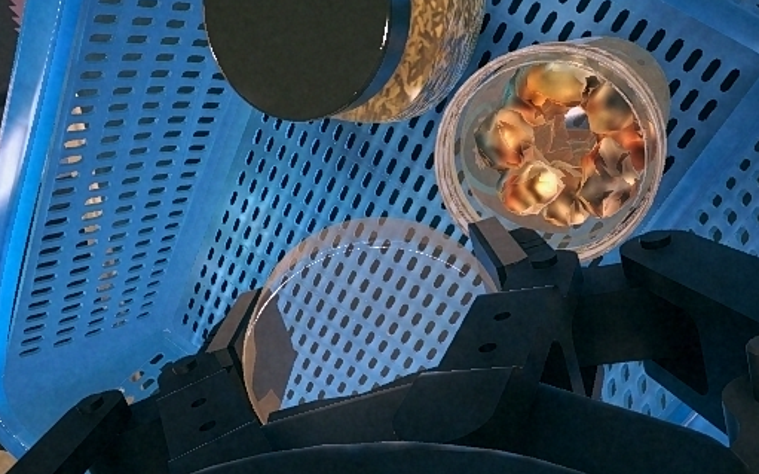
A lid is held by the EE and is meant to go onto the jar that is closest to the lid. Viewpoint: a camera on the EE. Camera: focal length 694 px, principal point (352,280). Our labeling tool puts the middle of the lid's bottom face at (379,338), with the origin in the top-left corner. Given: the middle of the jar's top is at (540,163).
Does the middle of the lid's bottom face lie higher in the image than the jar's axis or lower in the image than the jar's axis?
lower
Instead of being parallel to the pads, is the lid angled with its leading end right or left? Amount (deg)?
1° right
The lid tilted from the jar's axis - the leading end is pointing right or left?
left
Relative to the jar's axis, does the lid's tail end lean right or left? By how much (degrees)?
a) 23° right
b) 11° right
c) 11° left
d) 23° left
a
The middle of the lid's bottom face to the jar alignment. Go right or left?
right
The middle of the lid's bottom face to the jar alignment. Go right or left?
right
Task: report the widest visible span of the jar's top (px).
231
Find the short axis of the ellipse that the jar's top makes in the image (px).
222
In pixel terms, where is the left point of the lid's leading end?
(254,336)
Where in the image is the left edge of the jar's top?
(433,154)
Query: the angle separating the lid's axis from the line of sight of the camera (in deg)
26
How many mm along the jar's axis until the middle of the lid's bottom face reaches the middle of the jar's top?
Can't tell exactly from nearly end-on: about 38 to 57 mm. A look from the side would settle it.
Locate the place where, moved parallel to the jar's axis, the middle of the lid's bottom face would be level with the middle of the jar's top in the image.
(444,270)
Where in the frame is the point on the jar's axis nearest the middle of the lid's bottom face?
(494,209)
